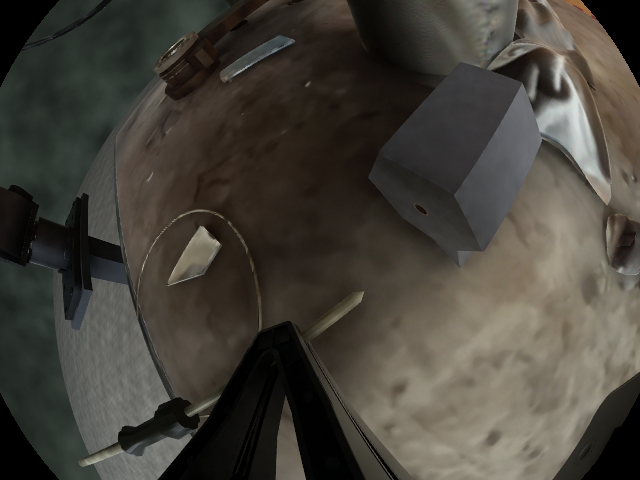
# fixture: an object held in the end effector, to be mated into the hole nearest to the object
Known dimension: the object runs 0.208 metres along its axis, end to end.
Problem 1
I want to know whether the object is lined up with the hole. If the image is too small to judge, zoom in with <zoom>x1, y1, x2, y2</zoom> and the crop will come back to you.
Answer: <zoom>260, 170, 440, 350</zoom>
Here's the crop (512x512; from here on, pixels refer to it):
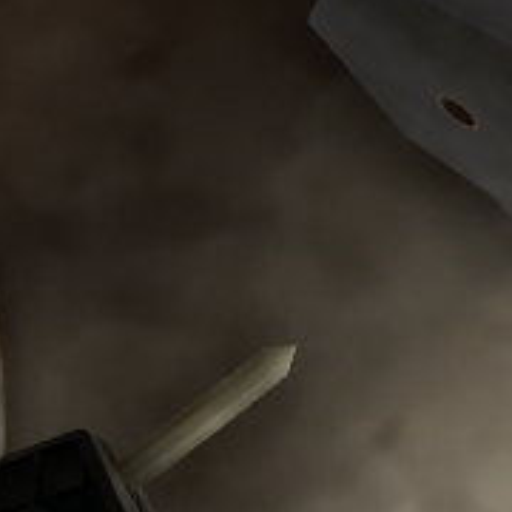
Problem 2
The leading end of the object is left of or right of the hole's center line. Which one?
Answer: Right
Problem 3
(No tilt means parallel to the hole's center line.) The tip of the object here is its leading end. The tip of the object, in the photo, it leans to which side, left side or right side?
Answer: right
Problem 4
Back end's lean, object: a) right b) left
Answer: b
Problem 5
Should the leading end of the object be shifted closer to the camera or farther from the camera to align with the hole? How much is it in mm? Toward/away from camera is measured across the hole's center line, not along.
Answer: Closer, 3 mm
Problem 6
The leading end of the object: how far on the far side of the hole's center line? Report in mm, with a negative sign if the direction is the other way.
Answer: 3
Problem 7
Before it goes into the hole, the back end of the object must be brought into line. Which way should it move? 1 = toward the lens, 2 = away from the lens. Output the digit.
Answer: 2
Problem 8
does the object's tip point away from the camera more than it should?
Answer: yes
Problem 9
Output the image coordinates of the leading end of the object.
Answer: [296, 343]
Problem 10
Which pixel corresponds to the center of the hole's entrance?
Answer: [457, 112]
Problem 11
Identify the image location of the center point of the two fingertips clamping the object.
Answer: [66, 475]
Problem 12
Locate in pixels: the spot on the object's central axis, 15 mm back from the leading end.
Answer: [188, 429]
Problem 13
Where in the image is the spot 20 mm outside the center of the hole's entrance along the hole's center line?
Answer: [343, 253]
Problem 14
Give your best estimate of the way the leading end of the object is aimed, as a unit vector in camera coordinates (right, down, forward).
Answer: [0.79, -0.60, 0.12]
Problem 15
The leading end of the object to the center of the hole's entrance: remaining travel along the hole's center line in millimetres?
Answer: 31 mm
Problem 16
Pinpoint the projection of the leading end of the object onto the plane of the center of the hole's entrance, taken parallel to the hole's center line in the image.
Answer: [470, 133]
